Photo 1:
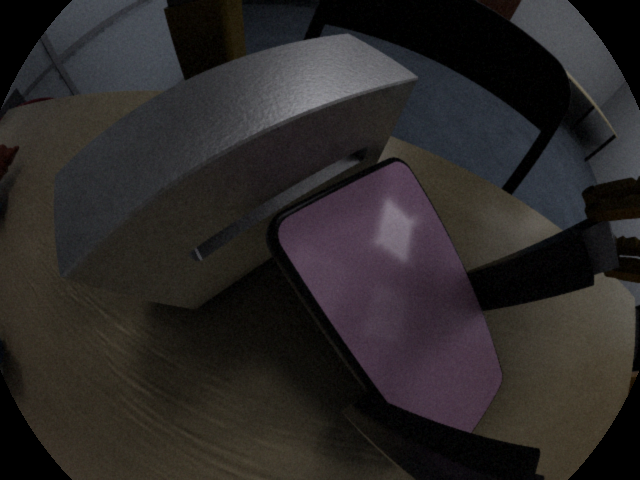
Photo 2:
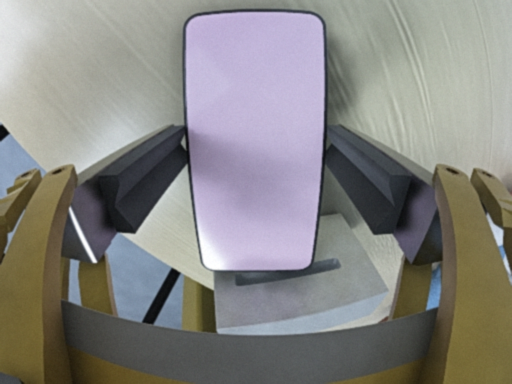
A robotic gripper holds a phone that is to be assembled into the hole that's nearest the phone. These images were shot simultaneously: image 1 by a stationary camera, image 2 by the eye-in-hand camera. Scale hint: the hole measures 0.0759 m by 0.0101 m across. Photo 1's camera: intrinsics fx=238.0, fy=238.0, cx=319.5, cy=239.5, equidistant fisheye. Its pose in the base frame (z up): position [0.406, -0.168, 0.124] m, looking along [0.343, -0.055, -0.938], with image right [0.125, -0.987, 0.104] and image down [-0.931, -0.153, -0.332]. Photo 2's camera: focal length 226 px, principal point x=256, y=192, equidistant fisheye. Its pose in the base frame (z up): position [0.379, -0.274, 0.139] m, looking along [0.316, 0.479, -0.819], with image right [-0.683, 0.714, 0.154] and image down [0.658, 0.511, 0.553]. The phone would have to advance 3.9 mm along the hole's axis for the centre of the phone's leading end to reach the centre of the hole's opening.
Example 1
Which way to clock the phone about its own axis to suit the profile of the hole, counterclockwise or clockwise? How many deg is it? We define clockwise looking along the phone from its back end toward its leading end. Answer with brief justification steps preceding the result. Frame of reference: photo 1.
Across its leading end, its midline runs from x=266, y=220 to x=391, y=157
Matched to the hole, that would run from x=265, y=224 to x=398, y=152
So it's rolled about 9° clockwise
Answer: 9° counterclockwise

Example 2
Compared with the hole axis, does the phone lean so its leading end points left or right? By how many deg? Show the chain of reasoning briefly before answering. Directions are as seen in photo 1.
Leading end at x=341, y=181
50 mm back along its center line: x=407, y=290
If it were straight, that would be at x=426, y=285
The difference has a component of 16.9 px left
At about 2.62 px/mm, that's 16.9 / 2.62 = 6.5 mm
Its back end leans asin(6.5 / 50) = 7° that way, so its leading end points right
Answer: 7° right

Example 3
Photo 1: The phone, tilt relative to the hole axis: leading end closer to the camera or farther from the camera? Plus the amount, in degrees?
11° closer

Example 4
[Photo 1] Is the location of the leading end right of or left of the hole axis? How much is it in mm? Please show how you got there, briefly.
Leading end at x=341, y=181, hole at x=287, y=197
Gap along the axis ≈ 3.9 mm
Pushed straight in, it lands at x=335, y=174
Its miss has a component of 51.1 px right
Scale that way ≈ 2.75 px/mm
Offset = 51.1 / 2.75 = 18.6 mm
Answer: 18.6 mm right

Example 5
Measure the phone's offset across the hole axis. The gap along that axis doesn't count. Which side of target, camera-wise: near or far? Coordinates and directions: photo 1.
Far.

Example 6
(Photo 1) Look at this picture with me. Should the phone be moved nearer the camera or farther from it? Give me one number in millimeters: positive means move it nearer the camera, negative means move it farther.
+12.3 mm
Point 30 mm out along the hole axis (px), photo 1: x=342, y=267
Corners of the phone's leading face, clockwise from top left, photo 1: x=268, y=216, x=396, y=153, x=386, y=161, x=264, y=223
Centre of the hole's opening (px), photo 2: x=290, y=272
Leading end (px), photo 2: x=257, y=269
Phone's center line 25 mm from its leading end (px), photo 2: x=256, y=238
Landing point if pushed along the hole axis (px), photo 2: x=257, y=273

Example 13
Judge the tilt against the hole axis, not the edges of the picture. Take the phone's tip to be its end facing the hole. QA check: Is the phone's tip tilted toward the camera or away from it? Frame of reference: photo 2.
The tip is tilted 14° toward the camera.

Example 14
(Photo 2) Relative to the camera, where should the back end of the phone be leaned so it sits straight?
Toward the camera
